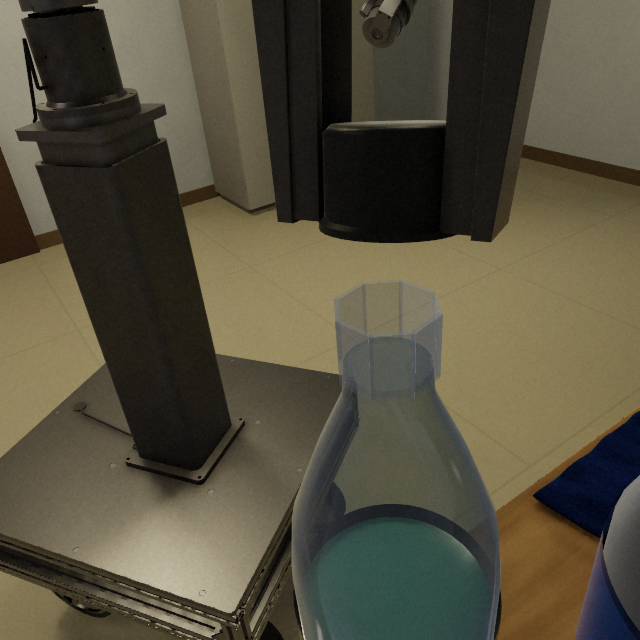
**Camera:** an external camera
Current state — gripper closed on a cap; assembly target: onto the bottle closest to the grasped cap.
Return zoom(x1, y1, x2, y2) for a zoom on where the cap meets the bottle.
zoom(190, 50, 540, 400)
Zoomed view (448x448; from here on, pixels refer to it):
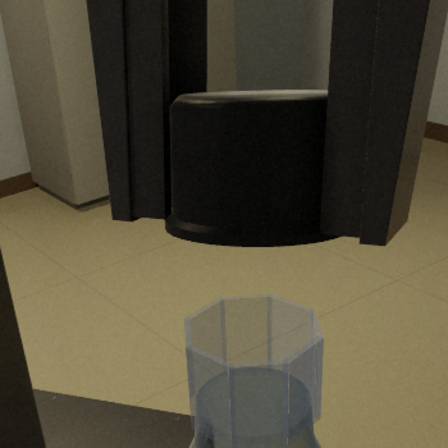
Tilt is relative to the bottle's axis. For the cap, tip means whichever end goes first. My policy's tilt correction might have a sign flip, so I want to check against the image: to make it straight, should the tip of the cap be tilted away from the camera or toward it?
The tip should be tilted away from the camera.
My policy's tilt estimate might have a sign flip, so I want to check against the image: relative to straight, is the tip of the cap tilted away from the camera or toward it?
The tip is tilted toward the camera.
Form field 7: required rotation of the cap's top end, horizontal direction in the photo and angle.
Left, 3°
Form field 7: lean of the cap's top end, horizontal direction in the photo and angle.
Right, 3°
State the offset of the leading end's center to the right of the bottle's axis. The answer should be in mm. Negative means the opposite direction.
+1.6
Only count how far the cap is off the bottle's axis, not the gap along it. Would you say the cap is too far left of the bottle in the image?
No
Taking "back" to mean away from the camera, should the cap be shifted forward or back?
forward
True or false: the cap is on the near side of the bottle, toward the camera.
False
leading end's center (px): [256, 226]
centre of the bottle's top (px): [252, 327]
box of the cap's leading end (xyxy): [166, 209, 350, 247]
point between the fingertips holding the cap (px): [257, 213]
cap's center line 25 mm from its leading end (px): [259, 98]
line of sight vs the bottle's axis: 59 degrees
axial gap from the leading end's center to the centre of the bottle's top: 22.1 mm
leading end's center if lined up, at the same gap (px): [249, 234]
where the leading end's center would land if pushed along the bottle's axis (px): [259, 317]
